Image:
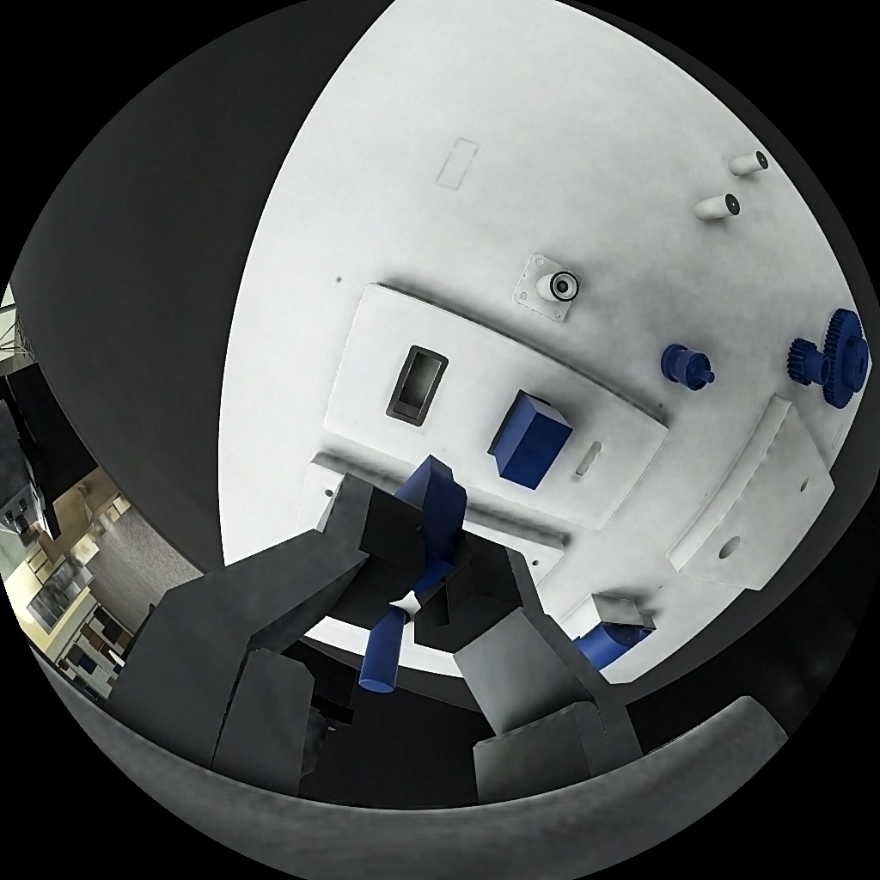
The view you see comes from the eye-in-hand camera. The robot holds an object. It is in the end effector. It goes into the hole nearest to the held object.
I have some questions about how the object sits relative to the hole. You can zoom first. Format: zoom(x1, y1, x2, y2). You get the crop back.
zoom(320, 280, 590, 550)
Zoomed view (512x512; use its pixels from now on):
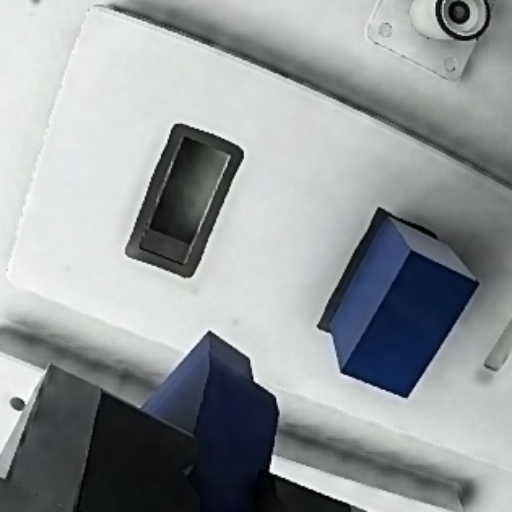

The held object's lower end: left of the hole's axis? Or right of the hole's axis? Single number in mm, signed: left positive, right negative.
-7.5

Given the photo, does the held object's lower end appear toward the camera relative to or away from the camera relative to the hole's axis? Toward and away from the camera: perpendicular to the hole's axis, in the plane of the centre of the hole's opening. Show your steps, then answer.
Leading end at (183, 395), hole at (183, 202)
Gap along the axis ≈ 28.9 mm
Pushed straight in, it lands at (202, 300)
Its miss has a component of 89.2 px away from the camera
Scale that way ≈ 5.65 px/mm
Offset = 89.2 / 5.65 = 15.8 mm
=> away

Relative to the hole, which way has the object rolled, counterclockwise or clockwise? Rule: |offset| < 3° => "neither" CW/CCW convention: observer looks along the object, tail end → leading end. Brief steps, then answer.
Across its leading end, its midline runs from (163, 381) to (204, 408)
Matched to the hole, that would run from (159, 387) to (207, 402)
So it's rolled about 17° clockwise
=> clockwise
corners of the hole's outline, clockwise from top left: (181, 134), (232, 155), (185, 266), (137, 247)
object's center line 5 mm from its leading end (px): (183, 417)
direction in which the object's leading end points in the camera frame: [-0.06, -0.41, 0.91]
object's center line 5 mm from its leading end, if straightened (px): (179, 418)
